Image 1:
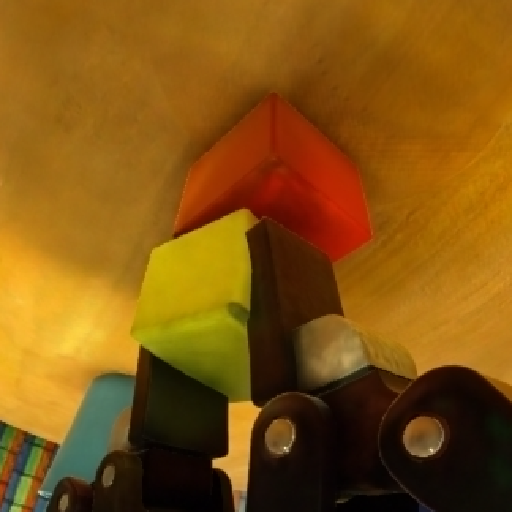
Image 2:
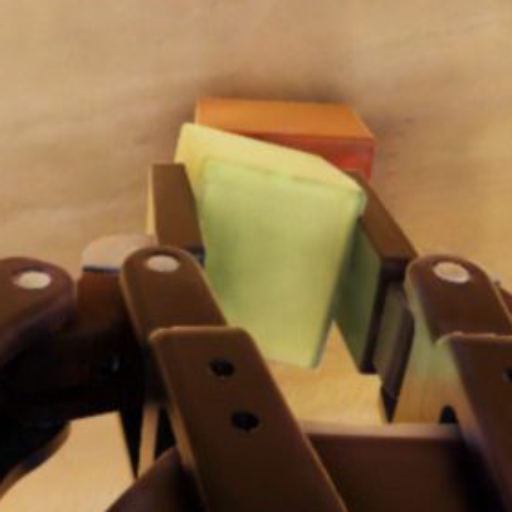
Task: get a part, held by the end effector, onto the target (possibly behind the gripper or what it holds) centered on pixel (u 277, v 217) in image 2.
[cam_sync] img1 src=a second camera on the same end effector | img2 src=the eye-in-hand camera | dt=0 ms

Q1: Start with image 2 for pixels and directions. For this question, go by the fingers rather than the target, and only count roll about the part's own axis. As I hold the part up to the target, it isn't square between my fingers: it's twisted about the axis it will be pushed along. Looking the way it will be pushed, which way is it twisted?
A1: Clockwise

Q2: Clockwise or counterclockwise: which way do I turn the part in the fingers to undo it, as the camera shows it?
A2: counterclockwise

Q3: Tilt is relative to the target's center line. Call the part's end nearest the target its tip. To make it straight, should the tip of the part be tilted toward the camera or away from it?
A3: The tip should be tilted 5° toward the camera.

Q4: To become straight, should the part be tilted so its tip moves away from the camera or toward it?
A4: It should be tilted so its tip moves toward the camera.

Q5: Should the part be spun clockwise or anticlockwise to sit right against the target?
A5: anticlockwise

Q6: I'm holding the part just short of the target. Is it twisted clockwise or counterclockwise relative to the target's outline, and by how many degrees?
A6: Clockwise, 9 degrees.

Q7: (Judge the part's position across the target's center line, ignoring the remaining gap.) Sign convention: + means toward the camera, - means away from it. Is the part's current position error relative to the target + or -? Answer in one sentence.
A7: The error is +.

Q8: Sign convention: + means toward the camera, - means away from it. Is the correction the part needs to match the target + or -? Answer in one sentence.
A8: The correction is -.

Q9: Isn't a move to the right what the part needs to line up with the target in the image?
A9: Yes

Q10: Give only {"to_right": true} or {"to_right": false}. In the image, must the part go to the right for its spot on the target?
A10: {"to_right": true}

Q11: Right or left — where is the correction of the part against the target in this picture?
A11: Right
